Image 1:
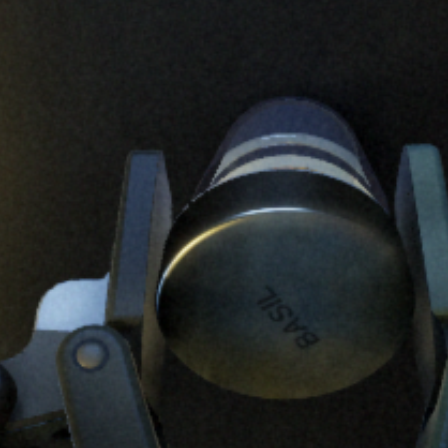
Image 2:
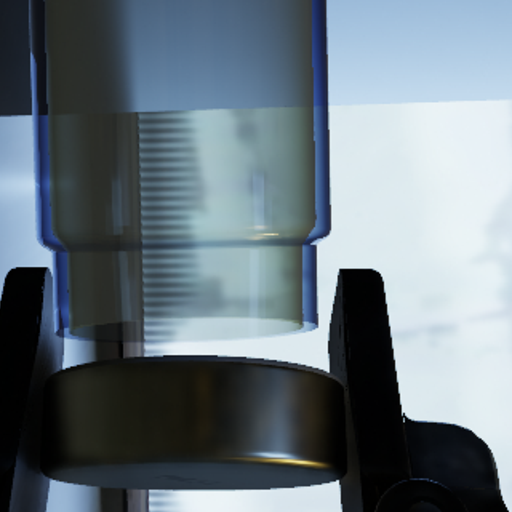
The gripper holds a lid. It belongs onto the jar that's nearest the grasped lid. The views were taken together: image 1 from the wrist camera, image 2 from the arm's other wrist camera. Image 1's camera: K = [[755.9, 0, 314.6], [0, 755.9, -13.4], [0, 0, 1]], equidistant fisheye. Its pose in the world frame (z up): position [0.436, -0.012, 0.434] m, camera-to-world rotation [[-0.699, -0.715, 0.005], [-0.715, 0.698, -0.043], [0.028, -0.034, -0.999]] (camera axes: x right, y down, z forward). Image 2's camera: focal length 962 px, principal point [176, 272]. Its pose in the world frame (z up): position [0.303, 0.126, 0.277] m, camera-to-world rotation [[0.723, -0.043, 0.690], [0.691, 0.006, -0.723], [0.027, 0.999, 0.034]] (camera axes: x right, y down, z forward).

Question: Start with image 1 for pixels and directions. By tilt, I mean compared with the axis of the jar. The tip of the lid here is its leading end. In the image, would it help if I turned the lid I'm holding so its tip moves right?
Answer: Yes
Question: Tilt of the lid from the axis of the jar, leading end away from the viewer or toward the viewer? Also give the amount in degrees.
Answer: 19.3° toward
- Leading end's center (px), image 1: [284, 268]
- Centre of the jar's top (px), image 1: [289, 235]
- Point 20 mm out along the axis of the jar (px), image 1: [289, 265]
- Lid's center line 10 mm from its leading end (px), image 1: [285, 303]
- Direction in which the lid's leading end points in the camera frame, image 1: [-0.05, -0.30, 0.95]
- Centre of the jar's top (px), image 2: [184, 248]
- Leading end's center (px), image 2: [193, 386]
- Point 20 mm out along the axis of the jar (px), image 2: [187, 380]
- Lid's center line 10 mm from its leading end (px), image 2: [193, 453]
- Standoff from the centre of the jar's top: 21 mm
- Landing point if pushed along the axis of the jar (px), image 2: [189, 248]
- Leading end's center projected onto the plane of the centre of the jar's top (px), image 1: [285, 236]
